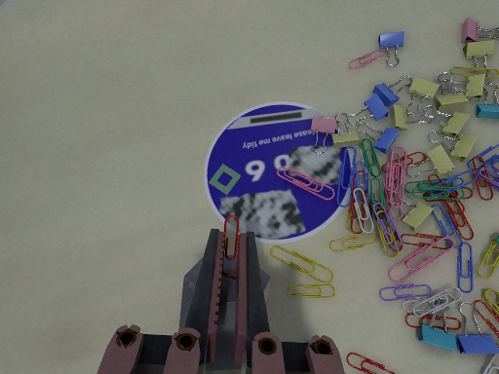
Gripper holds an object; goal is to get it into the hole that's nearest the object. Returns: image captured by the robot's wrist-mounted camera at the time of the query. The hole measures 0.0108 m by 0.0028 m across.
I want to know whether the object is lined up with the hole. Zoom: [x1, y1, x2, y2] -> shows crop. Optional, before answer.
[150, 200, 260, 310]
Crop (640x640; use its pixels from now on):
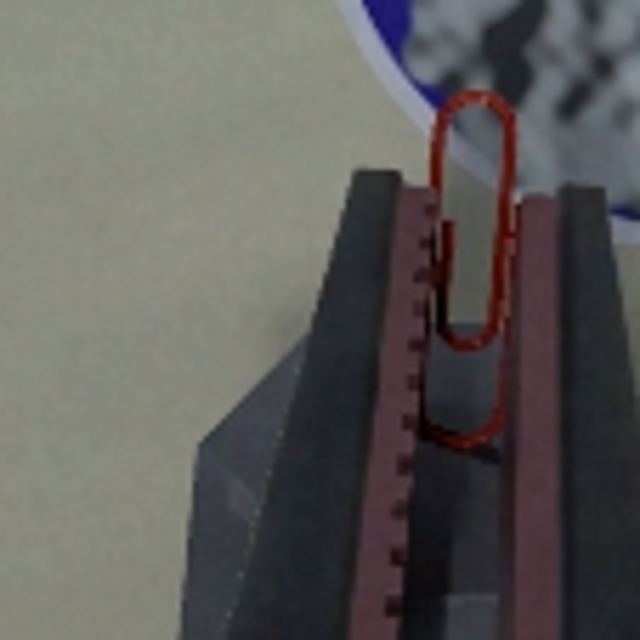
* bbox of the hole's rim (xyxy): [404, 420, 513, 466]
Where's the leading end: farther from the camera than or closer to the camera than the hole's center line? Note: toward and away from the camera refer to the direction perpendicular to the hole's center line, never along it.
closer
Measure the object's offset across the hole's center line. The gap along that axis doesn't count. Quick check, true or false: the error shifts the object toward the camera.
True
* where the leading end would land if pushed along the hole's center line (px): (451, 481)
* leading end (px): (456, 449)
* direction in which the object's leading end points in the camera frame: [-0.09, 0.98, 0.17]
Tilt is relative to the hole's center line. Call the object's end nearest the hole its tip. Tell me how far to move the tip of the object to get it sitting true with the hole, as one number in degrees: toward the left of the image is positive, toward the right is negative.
4°
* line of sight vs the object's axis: 64°
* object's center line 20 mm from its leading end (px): (474, 239)
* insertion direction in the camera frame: [-0.15, 0.93, 0.33]
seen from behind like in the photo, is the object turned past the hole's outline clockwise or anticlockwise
anticlockwise
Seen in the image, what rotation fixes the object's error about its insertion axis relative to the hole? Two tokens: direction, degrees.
clockwise 22
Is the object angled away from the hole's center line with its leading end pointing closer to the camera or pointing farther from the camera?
closer
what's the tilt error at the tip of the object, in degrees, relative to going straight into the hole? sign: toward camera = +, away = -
+9°
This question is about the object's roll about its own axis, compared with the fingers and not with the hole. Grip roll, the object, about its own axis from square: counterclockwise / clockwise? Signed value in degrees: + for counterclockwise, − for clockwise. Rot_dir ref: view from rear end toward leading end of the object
2
